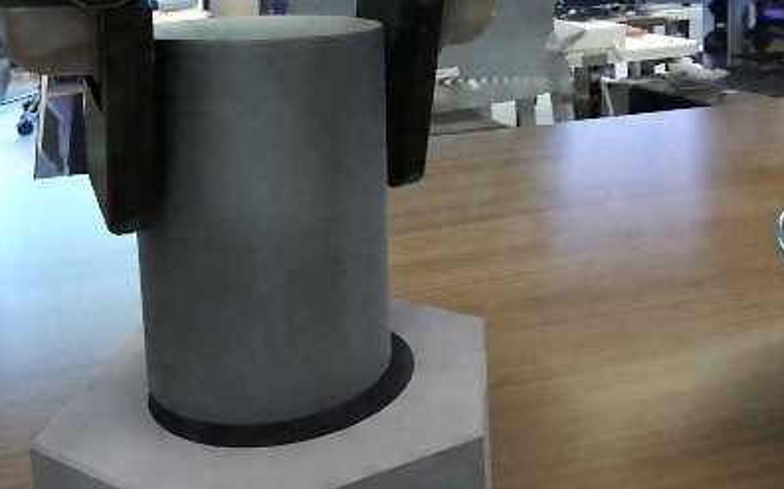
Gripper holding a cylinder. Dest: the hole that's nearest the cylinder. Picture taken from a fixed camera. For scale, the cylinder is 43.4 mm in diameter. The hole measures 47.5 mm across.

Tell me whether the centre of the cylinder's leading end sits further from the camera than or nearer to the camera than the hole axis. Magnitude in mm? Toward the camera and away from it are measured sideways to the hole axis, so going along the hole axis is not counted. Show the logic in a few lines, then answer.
Lower end at (272, 361), hole at (285, 372)
Gap along the axis ≈ 1.8 mm
Pushed straight in, it lands at (273, 369)
Its miss has a component of 4.5 px further from the camera
Scale that way ≈ 2.56 px/mm
Offset = 4.5 / 2.56 = 1.8 mm
Answer: 1.8 mm further
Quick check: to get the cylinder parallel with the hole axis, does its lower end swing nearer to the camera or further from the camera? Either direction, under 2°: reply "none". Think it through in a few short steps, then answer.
Lower end at (272, 361)
50 mm back along its center line: (260, 94)
If it were straight, that would be at (251, 94)
The difference has a component of 0.4 px nearer to the camera
At about 0.93 px/mm, that's 0.4 / 0.93 = 0.4 mm
Its rear end leans asin(0.4 / 50) = 0° that way
Answer: none
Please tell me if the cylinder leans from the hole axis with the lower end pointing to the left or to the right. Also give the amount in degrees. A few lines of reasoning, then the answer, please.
Lower end at (272, 361)
50 mm back along its center line: (260, 94)
If it were straight, that would be at (251, 94)
The difference has a component of 9.4 px to the right
At about 5.89 px/mm, that's 9.4 / 5.89 = 1.6 mm
Its rear end leans asin(1.6 / 50) = 2° that way, so its lower end points to the left
Answer: 2° left
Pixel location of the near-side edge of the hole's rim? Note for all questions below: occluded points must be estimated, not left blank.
(291, 443)
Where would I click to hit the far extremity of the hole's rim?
(280, 319)
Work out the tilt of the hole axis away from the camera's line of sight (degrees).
63
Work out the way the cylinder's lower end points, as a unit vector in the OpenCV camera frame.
[0.01, 0.99, 0.16]
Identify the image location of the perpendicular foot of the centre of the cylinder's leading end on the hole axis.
(284, 363)
